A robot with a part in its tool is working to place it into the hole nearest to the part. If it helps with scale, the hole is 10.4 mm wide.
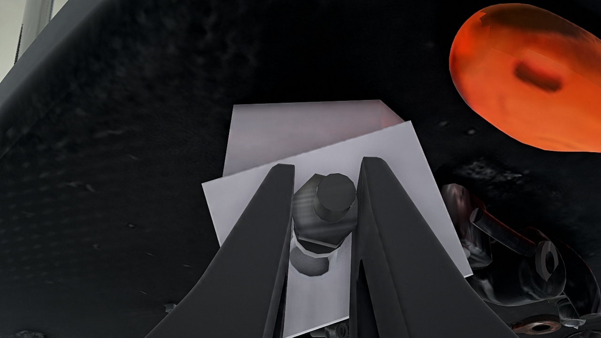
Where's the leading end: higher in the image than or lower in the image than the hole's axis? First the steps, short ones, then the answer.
Leading end at x=318, y=232, hole at x=312, y=251
Gap along the axis ≈ 12.3 mm
Pushed straight in, it lands at x=314, y=243
Its miss has a component of 7.8 px up in the image
Scale that way ≈ 4.78 px/mm
Offset = 7.8 / 4.78 = 1.6 mm
Final answer: higher

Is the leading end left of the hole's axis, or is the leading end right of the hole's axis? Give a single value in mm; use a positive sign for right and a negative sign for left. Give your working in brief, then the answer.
Leading end at x=318, y=232, hole at x=312, y=251
Gap along the axis ≈ 12.3 mm
Pushed straight in, it lands at x=314, y=243
Its miss has a component of 1.3 px right
Scale that way ≈ 4.79 px/mm
Offset = 1.3 / 4.79 = 0.3 mm
Final answer: 0.3

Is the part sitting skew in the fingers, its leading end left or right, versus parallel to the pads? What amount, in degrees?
left, 2°

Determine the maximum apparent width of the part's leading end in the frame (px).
52 px

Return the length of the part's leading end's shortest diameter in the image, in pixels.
49 px

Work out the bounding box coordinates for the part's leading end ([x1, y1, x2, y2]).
[292, 207, 343, 258]

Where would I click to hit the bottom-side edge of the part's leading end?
x=318, y=258

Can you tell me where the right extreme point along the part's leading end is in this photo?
x=343, y=233

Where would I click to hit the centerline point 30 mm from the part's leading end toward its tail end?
x=333, y=196

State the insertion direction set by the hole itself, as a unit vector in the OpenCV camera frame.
[-0.04, 0.29, 0.96]

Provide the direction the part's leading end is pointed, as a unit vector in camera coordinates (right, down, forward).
[-0.04, 0.28, 0.96]

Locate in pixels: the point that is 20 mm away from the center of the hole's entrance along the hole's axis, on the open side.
x=319, y=234

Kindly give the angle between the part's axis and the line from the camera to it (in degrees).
11°

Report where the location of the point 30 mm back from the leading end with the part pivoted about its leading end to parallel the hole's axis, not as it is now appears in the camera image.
x=333, y=193
